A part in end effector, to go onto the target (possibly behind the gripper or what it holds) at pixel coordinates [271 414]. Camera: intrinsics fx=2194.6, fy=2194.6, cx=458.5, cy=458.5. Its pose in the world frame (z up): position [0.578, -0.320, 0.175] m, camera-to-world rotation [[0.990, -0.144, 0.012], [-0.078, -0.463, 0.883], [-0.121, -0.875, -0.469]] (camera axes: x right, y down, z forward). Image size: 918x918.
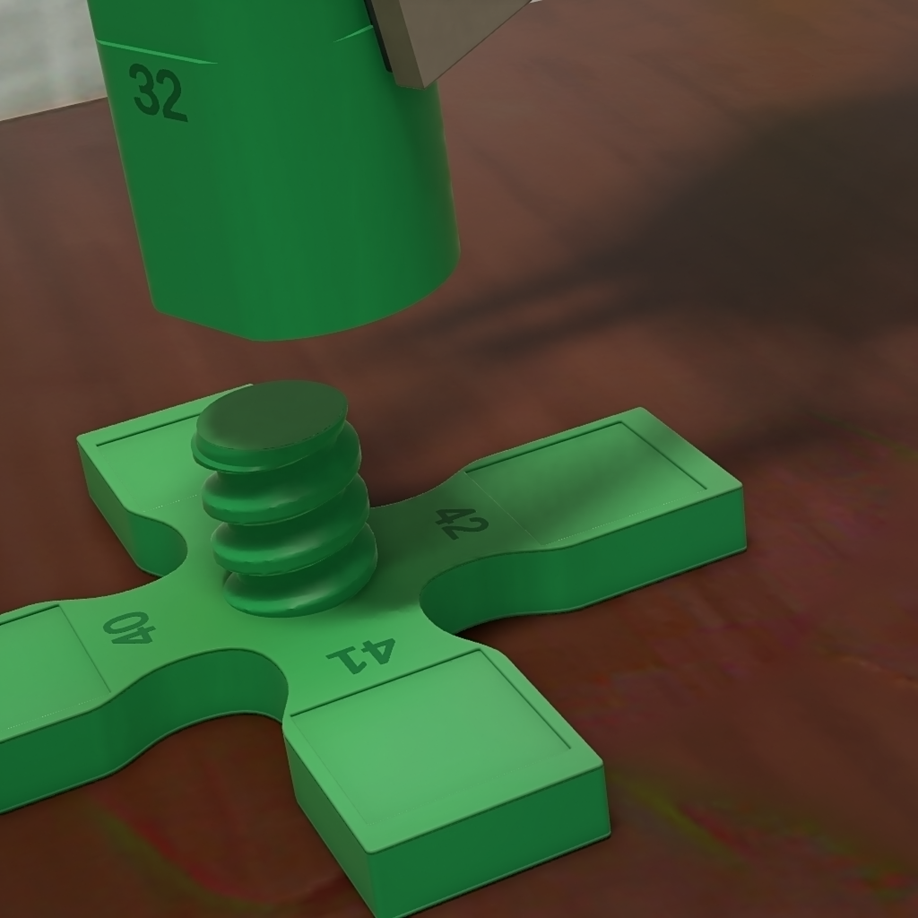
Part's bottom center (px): (305,268)
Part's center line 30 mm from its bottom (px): (268,56)
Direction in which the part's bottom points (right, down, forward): [0.12, 0.86, 0.50]
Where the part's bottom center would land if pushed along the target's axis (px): (330,418)
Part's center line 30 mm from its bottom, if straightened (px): (269,53)

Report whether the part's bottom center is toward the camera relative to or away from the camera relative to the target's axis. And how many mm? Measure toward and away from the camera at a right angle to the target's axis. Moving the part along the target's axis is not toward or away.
Toward, 4.5 mm

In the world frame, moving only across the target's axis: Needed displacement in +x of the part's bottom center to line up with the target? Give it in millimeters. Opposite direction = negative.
-8.4

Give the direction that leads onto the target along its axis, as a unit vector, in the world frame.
[0.00, 0.00, -1.00]

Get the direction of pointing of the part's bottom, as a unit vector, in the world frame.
[0.01, 0.03, -1.00]

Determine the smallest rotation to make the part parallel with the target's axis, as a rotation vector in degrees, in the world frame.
[-2, 0, 0]

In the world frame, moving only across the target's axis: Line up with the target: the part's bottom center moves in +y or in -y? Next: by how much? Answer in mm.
+y, 4.0 mm
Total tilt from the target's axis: 2 deg
